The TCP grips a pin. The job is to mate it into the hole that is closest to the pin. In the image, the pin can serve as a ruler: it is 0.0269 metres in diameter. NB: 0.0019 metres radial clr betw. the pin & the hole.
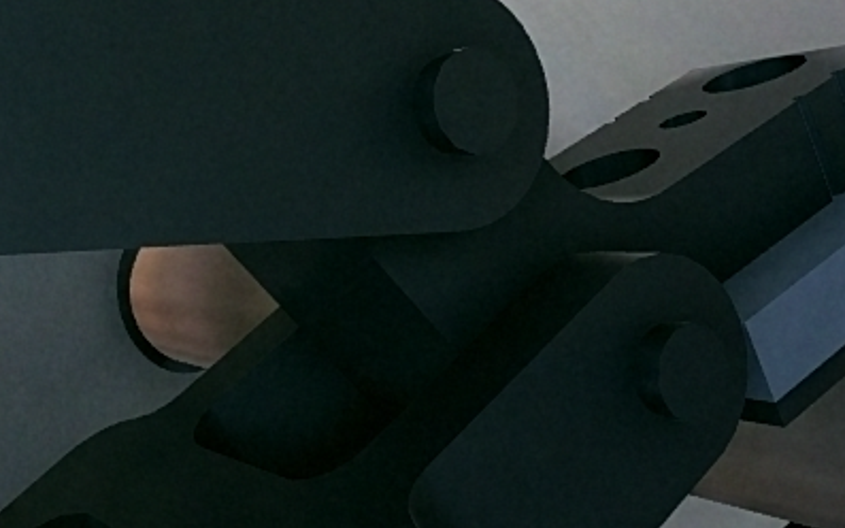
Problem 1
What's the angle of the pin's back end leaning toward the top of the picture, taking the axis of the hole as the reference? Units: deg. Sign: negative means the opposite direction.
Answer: -5.7
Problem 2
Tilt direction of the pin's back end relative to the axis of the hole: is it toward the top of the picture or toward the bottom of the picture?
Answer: down
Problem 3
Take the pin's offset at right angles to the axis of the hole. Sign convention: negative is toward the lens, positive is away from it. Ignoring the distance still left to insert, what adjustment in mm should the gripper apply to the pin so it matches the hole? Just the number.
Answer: 2
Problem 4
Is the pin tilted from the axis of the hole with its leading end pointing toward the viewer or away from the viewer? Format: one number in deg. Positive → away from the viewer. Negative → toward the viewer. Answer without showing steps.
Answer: 12.0
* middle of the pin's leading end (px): (193, 287)
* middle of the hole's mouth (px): (184, 290)
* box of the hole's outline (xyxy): [117, 209, 246, 373]
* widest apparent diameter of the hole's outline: 165 px
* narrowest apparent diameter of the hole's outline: 129 px
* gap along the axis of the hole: 5 mm
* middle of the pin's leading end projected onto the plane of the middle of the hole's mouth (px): (177, 289)
